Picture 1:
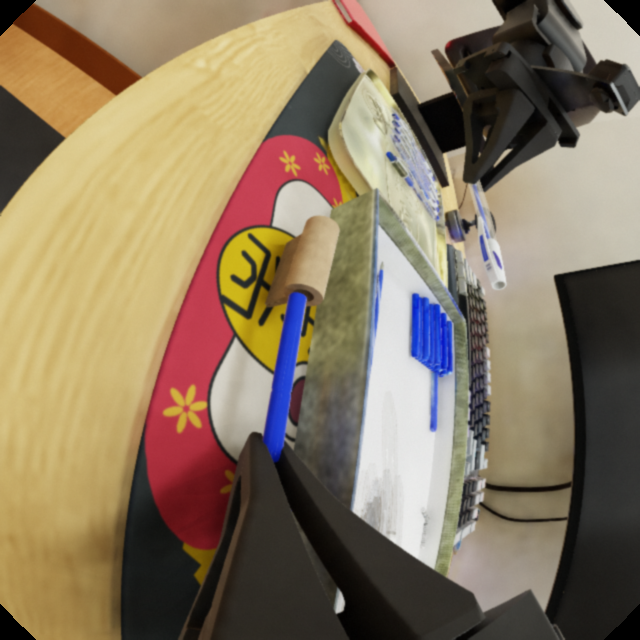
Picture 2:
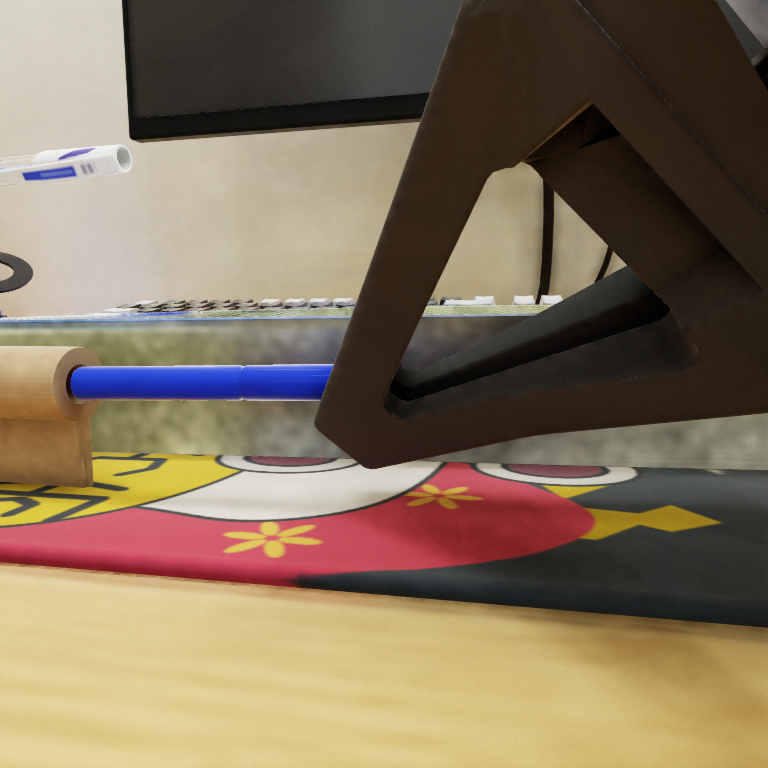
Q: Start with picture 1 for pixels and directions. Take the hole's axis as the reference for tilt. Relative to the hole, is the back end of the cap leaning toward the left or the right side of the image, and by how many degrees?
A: Toward the right side, 5 degrees
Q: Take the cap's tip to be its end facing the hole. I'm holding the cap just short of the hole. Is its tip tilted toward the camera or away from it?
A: Toward the camera.
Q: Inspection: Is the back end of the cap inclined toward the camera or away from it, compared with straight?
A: The back end is inclined 3° away from the camera.
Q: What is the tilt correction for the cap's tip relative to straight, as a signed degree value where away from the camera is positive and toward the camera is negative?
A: +3°
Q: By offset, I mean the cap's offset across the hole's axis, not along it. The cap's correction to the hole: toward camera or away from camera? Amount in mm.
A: Away from camera, 2.1 mm.
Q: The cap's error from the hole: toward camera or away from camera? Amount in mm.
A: Toward camera, 2.1 mm.
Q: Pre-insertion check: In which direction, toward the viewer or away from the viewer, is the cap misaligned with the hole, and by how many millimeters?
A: Toward the viewer, 2.1 mm
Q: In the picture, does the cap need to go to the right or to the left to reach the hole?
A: It needs to go to the right.
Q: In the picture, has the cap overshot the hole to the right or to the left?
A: It has overshot to the left.
